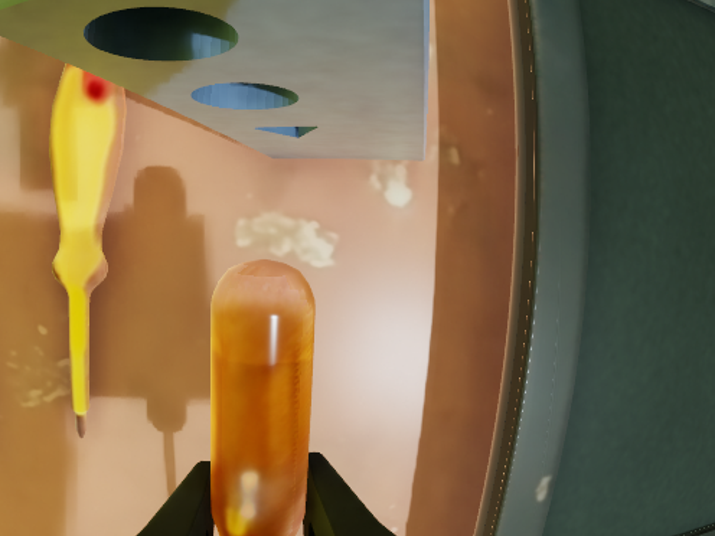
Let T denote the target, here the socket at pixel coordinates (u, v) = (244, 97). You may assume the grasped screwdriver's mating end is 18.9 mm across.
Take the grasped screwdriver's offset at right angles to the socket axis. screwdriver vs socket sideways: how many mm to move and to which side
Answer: 4.6 mm, left
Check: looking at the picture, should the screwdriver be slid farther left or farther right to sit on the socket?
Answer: Farther left
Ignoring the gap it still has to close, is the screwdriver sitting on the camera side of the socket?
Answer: Yes
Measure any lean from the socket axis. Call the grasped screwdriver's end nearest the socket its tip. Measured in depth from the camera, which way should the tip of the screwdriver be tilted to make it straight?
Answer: Away from the camera
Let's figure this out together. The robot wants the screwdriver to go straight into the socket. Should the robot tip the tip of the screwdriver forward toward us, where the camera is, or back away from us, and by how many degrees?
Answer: Back away from us, 5 degrees.
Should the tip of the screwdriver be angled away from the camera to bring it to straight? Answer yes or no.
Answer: yes
